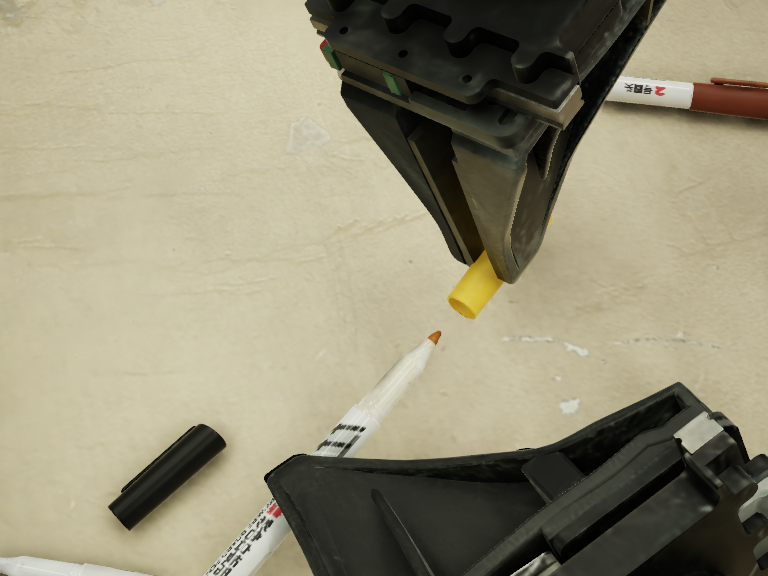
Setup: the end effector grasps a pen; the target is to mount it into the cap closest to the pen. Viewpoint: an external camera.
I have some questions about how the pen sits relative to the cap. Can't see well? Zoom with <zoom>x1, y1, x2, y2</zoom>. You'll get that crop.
<zoom>370, 260, 520, 410</zoom>
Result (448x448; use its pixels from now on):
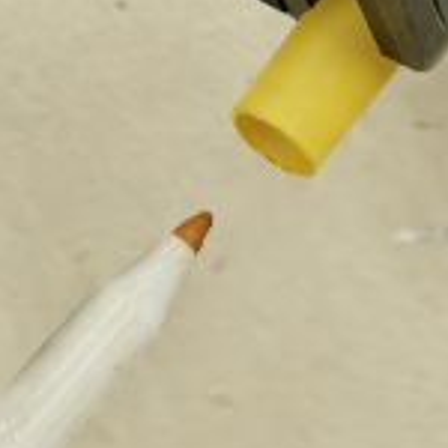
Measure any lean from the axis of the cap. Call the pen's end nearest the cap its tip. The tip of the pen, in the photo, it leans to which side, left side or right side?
right
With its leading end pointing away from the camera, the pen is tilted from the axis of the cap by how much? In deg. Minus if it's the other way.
-2
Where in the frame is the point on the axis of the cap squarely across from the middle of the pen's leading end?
(212, 220)
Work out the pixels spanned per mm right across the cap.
9.8
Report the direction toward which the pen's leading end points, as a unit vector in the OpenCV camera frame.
[0.65, -0.72, 0.25]
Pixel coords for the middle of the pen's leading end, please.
(210, 213)
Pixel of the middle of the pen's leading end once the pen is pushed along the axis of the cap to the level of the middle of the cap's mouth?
(269, 135)
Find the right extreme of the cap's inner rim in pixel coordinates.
(308, 171)
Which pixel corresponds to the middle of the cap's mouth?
(272, 143)
